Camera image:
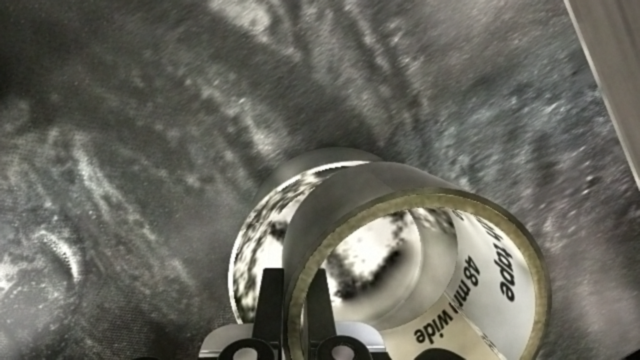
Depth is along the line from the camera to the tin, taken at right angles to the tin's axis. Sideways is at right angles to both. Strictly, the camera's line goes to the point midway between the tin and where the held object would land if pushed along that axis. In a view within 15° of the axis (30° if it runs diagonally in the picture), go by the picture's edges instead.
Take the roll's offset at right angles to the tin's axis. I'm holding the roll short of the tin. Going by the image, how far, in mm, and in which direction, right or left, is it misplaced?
16.1 mm, right

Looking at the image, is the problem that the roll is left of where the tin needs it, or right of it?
It's right of it.

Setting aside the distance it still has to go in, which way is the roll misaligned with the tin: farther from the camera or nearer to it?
Nearer

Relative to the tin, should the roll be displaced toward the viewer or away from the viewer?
Away from the viewer

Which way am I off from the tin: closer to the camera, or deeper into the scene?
Closer to the camera.
